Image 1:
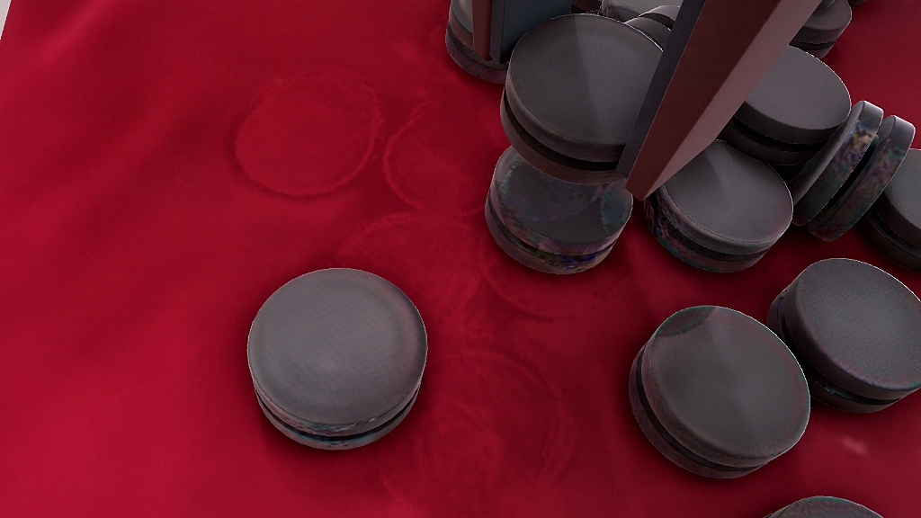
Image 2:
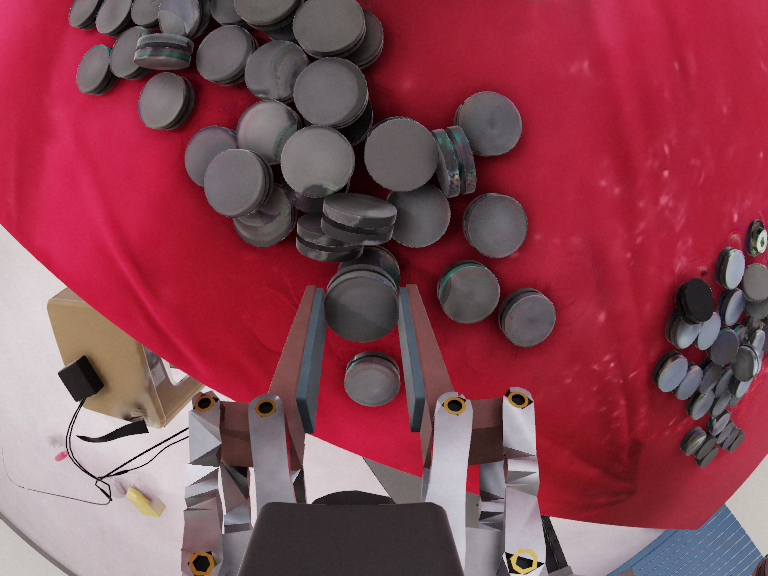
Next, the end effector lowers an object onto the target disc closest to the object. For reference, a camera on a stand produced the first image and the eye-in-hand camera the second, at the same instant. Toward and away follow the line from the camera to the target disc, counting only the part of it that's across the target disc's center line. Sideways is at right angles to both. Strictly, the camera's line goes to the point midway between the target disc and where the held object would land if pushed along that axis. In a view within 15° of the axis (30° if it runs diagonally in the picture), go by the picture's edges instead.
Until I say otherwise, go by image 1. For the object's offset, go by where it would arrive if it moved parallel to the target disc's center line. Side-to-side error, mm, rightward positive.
-3 mm
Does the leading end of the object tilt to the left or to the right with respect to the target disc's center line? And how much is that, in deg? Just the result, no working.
0°
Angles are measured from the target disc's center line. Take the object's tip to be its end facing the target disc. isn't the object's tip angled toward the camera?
no
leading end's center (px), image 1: [578, 119]
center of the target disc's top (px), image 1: [564, 184]
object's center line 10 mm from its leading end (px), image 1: [591, 86]
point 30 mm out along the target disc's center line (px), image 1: [606, 85]
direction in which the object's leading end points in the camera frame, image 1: [-0.09, 0.46, 0.88]
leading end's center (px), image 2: [361, 297]
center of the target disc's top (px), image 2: [368, 280]
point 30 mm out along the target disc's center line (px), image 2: [365, 301]
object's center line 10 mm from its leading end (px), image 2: [361, 307]
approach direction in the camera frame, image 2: [0.00, -0.33, 0.94]
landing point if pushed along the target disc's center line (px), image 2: [364, 283]
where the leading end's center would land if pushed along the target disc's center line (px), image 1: [553, 182]
